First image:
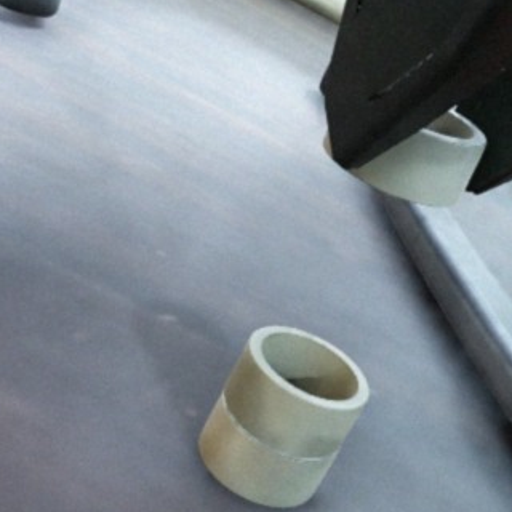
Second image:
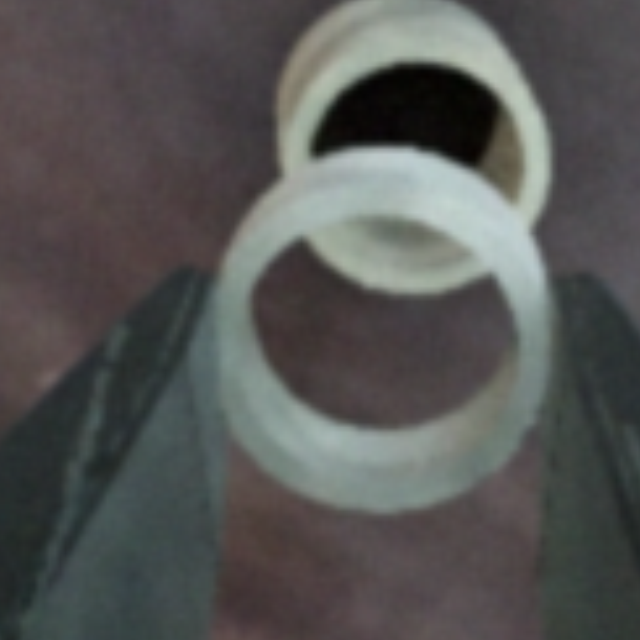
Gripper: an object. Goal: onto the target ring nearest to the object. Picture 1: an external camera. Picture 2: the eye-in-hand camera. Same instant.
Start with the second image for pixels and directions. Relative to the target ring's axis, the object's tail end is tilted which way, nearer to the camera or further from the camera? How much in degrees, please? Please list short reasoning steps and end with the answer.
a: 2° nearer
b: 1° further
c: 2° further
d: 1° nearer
If it were straight, the object would be seen about 19° from end-on
It's seen about 17° from end-on
Its tail end leans 19 - 17 = 2° nearer to the camera, so its leading end points further from the camera
Answer: a
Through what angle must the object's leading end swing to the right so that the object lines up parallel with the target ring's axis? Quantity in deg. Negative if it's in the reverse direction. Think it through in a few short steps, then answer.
Leading end at (383, 305)
10 mm back along its center line: (377, 354)
If it were straight, that would be at (391, 358)
The difference has a component of 13.0 px to the left
At about 16.56 px/mm, that's 13.0 / 16.56 = 0.8 mm
Its tail end leans asin(0.8 / 10) = 5° that way, so its leading end points to the right
Answer: -5
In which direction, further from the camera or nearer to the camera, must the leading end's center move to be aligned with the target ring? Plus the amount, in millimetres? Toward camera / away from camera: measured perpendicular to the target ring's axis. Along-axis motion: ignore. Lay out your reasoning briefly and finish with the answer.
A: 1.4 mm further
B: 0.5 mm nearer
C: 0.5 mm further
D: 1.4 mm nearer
The second image: leading end at (383, 305), target ring at (416, 167)
The first image: leading end at (391, 170), target ring at (310, 365)
Let g be the gap along the axis, d the offset away from the second image's camera, and s the offset to the right in the second image
s ≈ -4.1 mm
In the second image it looks 8.2 mm out along the axis: 0.28 g + 0.96 d + 0.04 s = 8.2
In the first image it looks 29.6 mm out along the axis: 0.89 g - 0.27 d + 0.38 s = 29.6
Solving: g = 34.6 mm, d = -1.4 mm
Answer: A
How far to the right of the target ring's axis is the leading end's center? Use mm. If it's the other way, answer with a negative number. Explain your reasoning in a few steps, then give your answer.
Leading end at (383, 305), target ring at (416, 167)
Gap along the axis ≈ 34.8 mm
Pushed straight on, it lands at (362, 161)
Its miss has a component of 52.5 px to the left
Scale that way ≈ 12.73 px/mm
Offset = 52.5 / 12.73 = 4.1 mm
Answer: -4.1
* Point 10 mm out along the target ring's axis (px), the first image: (338, 315)
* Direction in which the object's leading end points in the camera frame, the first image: [-0.38, 0.83, 0.40]
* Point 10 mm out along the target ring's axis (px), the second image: (425, 203)
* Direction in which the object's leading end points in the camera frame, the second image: [-0.01, -0.28, 0.96]
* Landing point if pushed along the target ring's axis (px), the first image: (287, 361)
